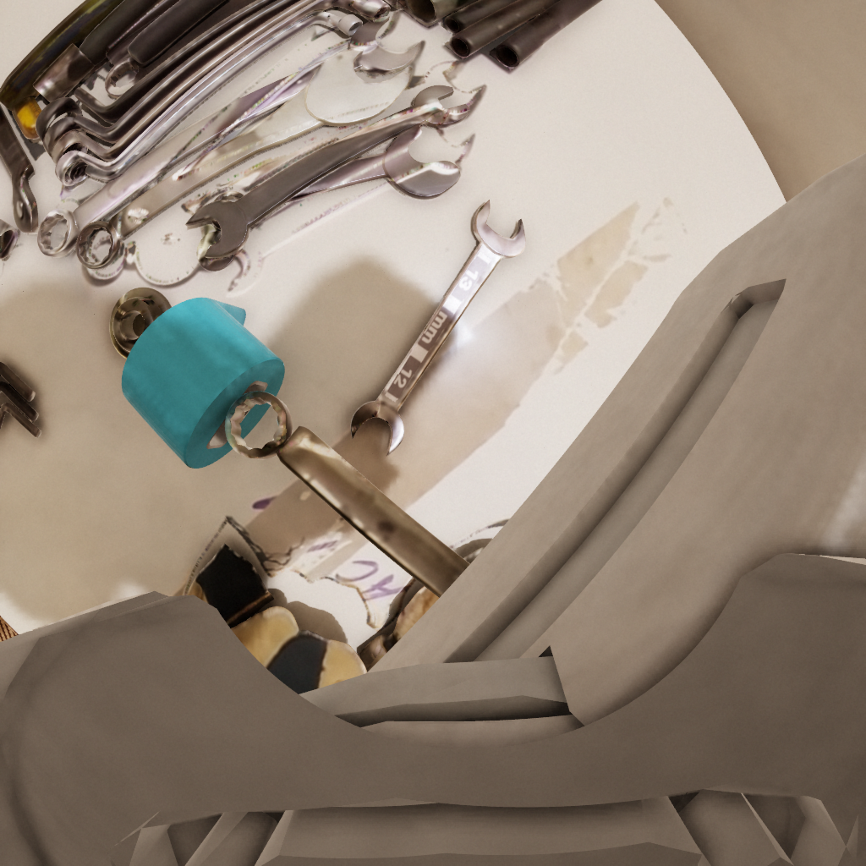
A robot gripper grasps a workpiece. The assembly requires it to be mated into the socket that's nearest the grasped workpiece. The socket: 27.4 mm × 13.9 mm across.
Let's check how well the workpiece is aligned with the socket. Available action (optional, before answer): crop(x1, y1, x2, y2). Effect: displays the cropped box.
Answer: crop(110, 290, 420, 600)
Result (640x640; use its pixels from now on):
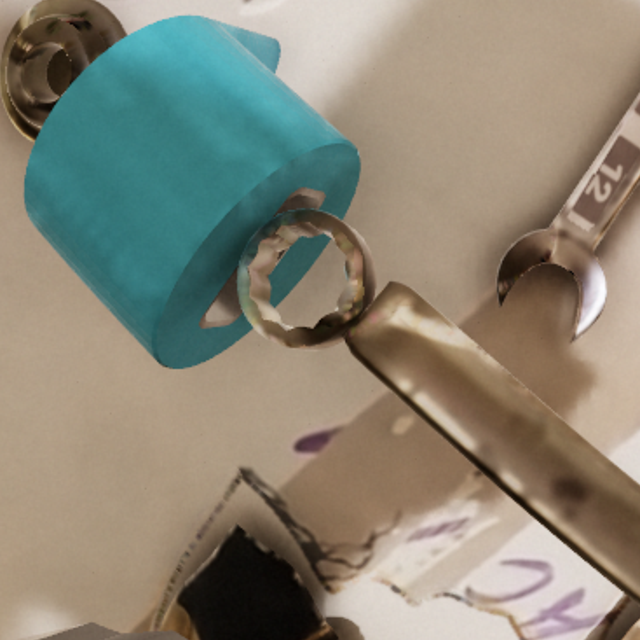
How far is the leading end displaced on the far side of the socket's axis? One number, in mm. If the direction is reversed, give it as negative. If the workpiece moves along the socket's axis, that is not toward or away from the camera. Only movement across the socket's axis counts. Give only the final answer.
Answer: -9.0
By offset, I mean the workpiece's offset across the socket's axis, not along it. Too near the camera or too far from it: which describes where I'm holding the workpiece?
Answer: Too near the camera.
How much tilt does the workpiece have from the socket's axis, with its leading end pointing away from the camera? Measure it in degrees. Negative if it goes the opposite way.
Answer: 5
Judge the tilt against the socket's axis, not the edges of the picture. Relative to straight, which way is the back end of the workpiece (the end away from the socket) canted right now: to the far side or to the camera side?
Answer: Camera side
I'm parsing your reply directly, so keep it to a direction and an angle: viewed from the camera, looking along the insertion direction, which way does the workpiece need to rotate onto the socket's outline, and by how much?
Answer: counterclockwise 8°
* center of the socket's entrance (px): (262, 259)
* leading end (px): (259, 238)
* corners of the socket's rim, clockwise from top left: (292, 193), (323, 199), (236, 318), (199, 322)
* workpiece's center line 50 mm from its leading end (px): (488, 441)
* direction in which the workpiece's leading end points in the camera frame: [-0.78, -0.62, 0.06]
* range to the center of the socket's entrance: 16.0 cm
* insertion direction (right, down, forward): [-0.77, -0.64, -0.01]
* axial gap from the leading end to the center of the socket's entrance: 0.4 mm
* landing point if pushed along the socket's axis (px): (257, 236)
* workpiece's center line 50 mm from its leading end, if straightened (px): (489, 444)
